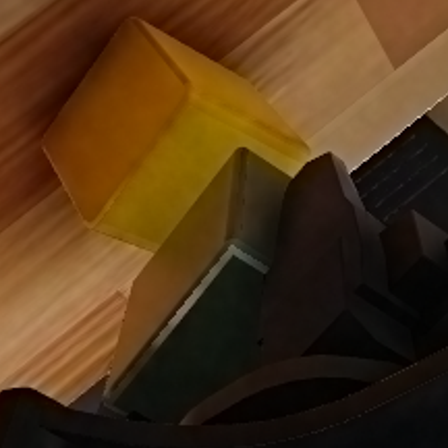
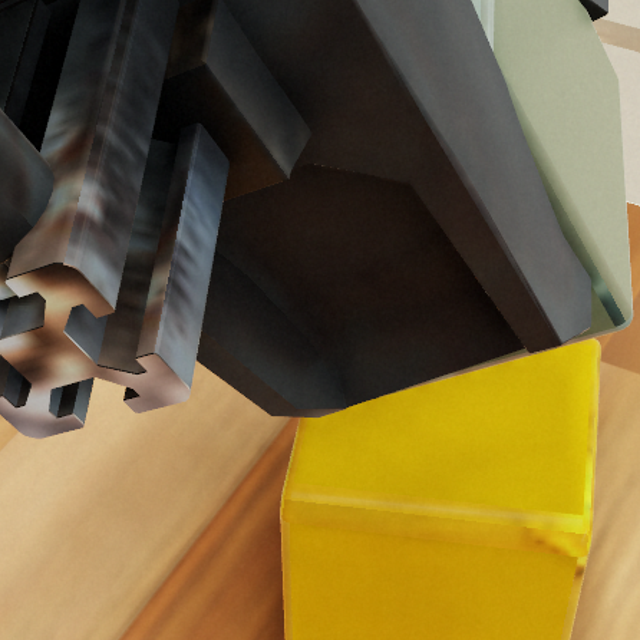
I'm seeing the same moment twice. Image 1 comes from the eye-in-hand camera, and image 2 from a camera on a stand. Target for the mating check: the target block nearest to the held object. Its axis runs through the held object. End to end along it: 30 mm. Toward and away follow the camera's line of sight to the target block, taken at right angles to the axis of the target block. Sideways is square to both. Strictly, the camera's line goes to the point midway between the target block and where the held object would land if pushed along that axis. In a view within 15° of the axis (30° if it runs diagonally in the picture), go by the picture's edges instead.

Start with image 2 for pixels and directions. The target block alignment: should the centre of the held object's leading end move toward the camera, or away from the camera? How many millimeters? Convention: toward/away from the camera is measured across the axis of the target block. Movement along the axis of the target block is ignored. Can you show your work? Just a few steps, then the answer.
Image 2: leading end at (469, 253), target block at (448, 411)
Image 1: leading end at (264, 263), target block at (208, 193)
Let g be the gap along the axis, d the offset away from image 2's camera, and s the offset to the right in image 2
s ≈ 0.5 mm
In image 2 it looks 14.2 mm out along the axis: 0.71 g + 0.71 d = 14.2
In image 1 it looks 13.6 mm out along the axis: 0.67 g - 0.31 d + 0.67 s = 13.6
Solving: g = 19.9 mm, d = 0.1 mm
Answer: 0.1 mm toward
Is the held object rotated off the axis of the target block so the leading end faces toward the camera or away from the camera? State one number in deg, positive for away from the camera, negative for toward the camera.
+8
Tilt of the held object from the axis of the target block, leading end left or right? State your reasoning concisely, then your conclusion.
Leading end at (469, 253)
10 mm back along its center line: (421, 177)
If it were straight, that would be at (478, 159)
The difference has a component of 55.7 px left
At about 11.95 px/mm, that's 55.7 / 11.95 = 4.7 mm
Its back end leans asin(4.7 / 10) = 28° that way, so its leading end points right
Answer: Right
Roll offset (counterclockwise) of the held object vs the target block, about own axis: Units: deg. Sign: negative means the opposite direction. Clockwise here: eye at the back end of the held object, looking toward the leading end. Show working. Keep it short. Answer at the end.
Across its leading end, its midline runs from (324, 300) to (631, 200)
Matched to the target block, that would run from (325, 294) to (631, 206)
So it's rolled about 3° counterclockwise
Answer: +3
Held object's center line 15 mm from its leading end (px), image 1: (262, 316)
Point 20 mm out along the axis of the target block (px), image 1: (261, 264)
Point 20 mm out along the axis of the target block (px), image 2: (463, 253)
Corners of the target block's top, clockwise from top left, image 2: (323, 305), (604, 331), (594, 536), (277, 499)
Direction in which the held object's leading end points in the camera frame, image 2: [0.53, 0.51, 0.68]
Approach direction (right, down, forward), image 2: [0.05, 0.65, 0.76]
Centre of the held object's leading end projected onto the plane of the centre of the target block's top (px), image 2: (454, 410)
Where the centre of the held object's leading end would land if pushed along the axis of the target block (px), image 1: (212, 193)
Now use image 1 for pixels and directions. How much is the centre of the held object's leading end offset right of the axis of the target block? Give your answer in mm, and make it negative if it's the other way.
+0.5
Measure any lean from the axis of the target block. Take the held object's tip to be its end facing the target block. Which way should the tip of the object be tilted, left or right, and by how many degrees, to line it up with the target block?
Left, 18 degrees
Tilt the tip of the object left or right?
Left
